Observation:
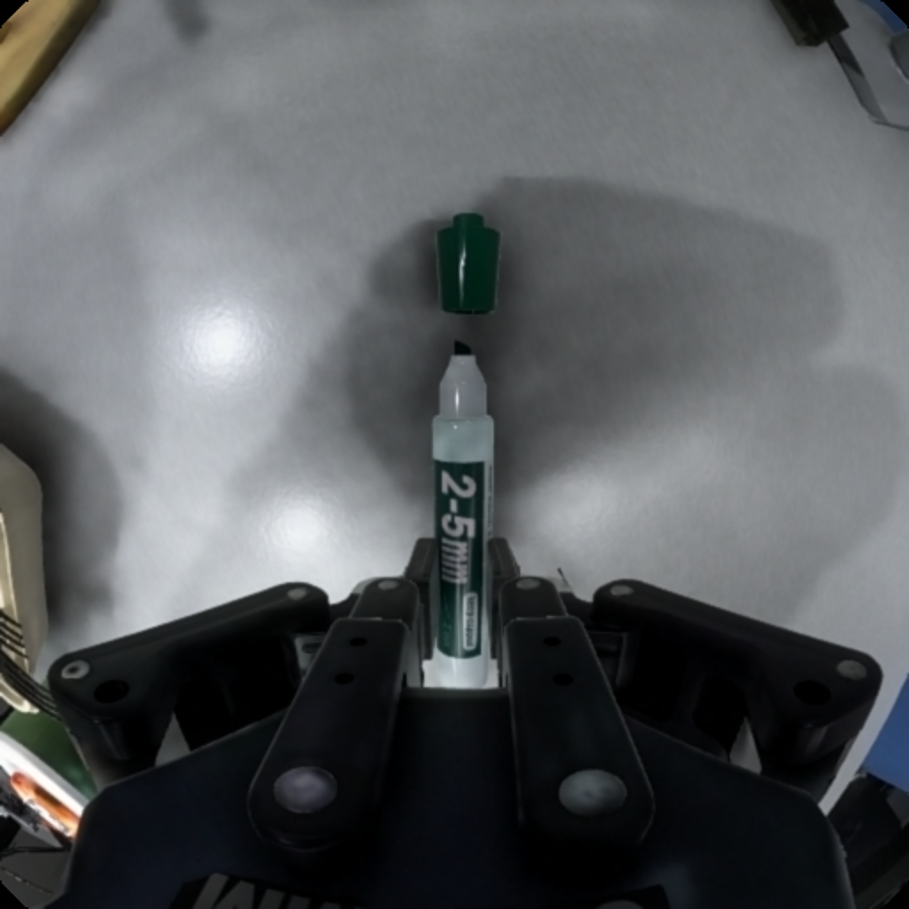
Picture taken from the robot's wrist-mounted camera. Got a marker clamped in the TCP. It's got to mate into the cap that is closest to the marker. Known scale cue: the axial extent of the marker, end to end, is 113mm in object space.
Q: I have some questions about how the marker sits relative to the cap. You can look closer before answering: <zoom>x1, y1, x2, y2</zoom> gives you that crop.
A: <zoom>400, 270, 580, 450</zoom>
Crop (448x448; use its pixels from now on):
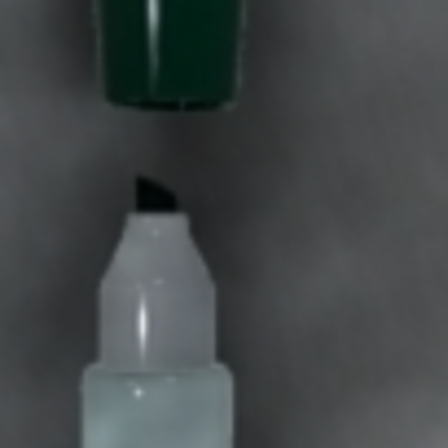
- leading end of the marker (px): (148, 174)
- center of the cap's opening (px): (169, 105)
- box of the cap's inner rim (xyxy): [110, 101, 228, 109]
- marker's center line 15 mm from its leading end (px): (149, 306)
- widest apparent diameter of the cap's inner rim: 118 px
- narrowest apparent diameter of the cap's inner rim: 9 px
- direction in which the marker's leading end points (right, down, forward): [-0.01, -0.98, -0.18]
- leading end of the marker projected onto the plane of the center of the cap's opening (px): (149, 105)
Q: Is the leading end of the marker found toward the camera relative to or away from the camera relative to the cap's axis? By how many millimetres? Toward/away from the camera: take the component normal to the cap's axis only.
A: Unclear from this view: somewhere between 6.0 mm toward and 21.0 mm away. A closer look or another angle would help.
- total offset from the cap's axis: 2.3 mm
